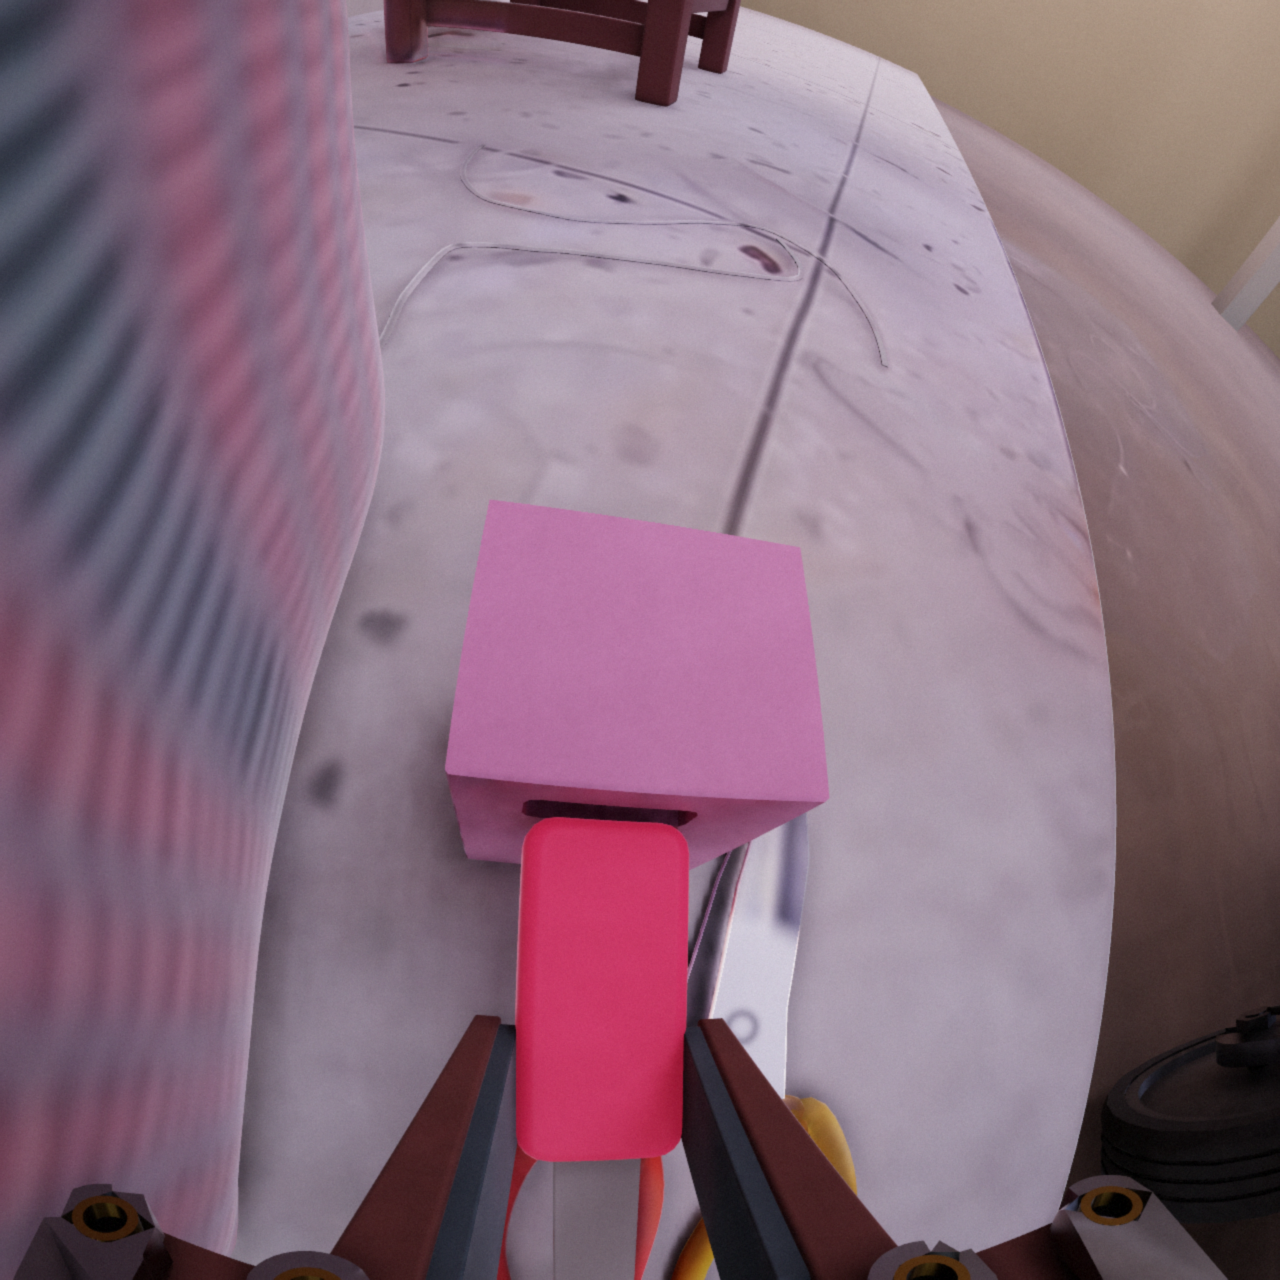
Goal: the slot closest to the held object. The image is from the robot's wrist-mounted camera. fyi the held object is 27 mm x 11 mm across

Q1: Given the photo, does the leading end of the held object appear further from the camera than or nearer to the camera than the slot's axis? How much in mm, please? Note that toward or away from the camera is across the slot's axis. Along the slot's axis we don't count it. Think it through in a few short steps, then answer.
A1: Leading end at x=606, y=822, slot at x=608, y=814
Gap along the axis ≈ 1.8 mm
Pushed straight in, it lands at x=606, y=811
Its miss has a component of 3.0 px nearer to the camera
Scale that way ≈ 1.33 px/mm
Offset = 3.0 / 1.33 = 2.3 mm
So: nearer, 2.3 mm
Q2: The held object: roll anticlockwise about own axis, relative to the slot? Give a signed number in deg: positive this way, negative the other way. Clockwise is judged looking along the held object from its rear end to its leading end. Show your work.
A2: Across its leading end, its midline runs from x=533, y=817 to x=675, y=825
Matched to the slot, that would run from x=533, y=817 to x=676, y=825
So it's rolled about 1° clockwise
So: -1
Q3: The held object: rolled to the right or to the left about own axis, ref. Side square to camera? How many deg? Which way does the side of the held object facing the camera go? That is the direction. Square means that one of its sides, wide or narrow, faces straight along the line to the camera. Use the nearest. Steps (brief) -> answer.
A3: Across its leading end, its midline runs from x=533, y=817 to x=675, y=825
Square to the camera, that would run from x=533, y=818 to x=678, y=824
So it's rolled about 11° to the right
So: right, 11 degrees
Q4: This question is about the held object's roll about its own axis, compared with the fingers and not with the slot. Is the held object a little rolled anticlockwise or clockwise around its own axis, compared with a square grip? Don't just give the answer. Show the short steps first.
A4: Across its leading end, its midline runs from x=533, y=817 to x=675, y=825
Square in the fingers, that would run from x=533, y=818 to x=678, y=824
So it's rolled about 9° clockwise
So: clockwise
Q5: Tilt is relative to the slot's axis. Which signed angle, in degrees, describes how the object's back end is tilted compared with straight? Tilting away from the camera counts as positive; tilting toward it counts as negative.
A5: +6°
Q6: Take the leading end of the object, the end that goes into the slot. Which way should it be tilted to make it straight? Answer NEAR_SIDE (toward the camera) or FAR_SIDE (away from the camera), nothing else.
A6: FAR_SIDE
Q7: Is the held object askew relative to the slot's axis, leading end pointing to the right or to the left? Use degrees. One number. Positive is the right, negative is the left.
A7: 0
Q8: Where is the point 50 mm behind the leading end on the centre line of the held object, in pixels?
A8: x=598, y=1112
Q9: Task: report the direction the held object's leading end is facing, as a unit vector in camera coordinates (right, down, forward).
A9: [0.02, -0.92, 0.38]
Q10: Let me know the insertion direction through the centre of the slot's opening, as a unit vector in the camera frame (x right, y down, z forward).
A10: [0.02, -0.88, 0.48]
